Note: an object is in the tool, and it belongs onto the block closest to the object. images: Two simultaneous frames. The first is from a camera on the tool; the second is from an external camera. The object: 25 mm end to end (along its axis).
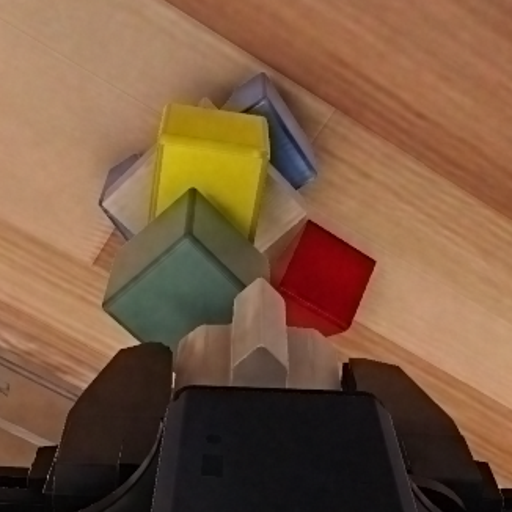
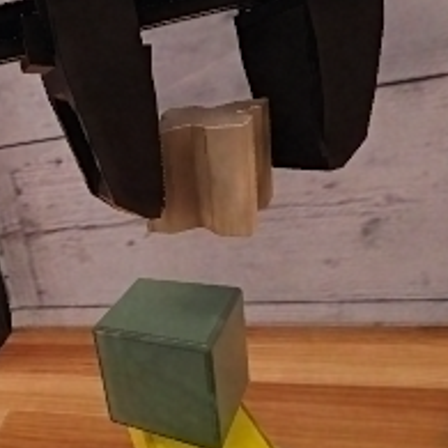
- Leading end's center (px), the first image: [256, 345]
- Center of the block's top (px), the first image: [186, 313]
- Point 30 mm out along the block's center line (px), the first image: [179, 385]
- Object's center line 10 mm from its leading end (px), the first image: [256, 373]
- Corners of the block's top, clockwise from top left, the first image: [98, 309], [187, 232], [275, 317], [186, 386]
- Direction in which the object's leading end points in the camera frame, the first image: [0.03, -0.51, 0.86]
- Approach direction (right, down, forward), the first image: [0.02, -0.47, 0.88]
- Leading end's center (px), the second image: [210, 214]
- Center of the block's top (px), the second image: [167, 305]
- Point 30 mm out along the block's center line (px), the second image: [150, 193]
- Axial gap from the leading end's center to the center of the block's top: 19.3 mm
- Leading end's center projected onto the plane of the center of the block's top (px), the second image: [218, 283]
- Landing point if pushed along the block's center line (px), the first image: [255, 301]
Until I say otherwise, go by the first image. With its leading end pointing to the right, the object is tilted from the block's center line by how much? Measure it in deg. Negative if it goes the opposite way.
0.6
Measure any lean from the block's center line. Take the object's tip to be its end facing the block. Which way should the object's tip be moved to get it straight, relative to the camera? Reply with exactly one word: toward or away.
away
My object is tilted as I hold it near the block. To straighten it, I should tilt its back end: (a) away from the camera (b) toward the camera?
b
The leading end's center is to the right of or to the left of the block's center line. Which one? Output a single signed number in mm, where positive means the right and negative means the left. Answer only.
15.9
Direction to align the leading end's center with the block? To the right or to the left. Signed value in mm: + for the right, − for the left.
-15.9
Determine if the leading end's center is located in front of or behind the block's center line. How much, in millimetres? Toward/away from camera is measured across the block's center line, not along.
3.7 mm in front
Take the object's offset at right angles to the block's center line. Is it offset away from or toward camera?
Toward
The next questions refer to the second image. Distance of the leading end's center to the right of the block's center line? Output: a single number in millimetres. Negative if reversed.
13.1
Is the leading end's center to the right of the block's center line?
Yes
